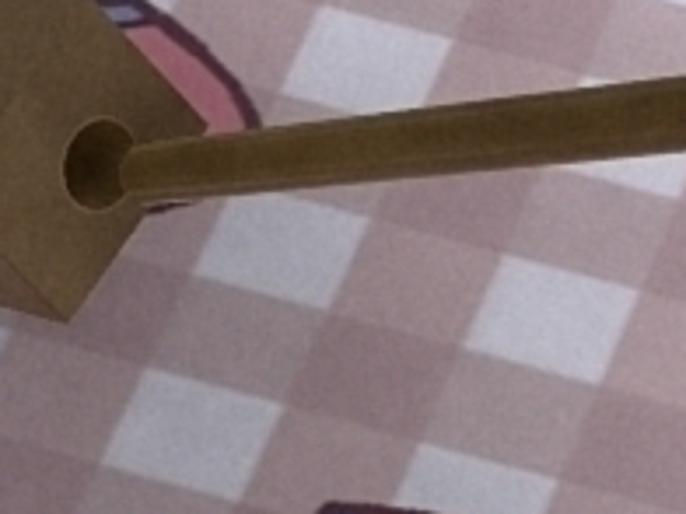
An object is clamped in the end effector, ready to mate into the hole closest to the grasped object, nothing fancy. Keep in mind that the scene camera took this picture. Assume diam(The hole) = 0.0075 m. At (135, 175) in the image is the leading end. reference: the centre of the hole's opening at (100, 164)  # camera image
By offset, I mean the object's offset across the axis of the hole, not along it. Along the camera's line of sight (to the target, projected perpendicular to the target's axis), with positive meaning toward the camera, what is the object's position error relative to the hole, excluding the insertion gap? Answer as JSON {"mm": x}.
{"mm": -1.8}
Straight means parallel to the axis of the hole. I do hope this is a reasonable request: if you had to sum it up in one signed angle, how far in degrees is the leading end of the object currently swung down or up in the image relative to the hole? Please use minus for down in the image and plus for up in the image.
-13°
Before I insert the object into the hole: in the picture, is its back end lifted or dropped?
Lifted
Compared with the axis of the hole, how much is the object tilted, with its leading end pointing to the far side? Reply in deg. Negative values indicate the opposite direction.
0
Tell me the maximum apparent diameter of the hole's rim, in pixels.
91
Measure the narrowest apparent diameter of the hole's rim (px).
71
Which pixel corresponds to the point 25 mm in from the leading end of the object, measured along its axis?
(337, 152)
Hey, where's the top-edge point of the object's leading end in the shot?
(139, 145)
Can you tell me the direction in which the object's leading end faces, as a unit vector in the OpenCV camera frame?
[-0.69, 0.06, 0.72]
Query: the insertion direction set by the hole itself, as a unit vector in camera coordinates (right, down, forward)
[-0.65, -0.17, 0.74]
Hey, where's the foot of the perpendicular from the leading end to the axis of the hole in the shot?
(119, 169)
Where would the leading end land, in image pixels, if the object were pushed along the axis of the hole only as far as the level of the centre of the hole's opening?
(116, 170)
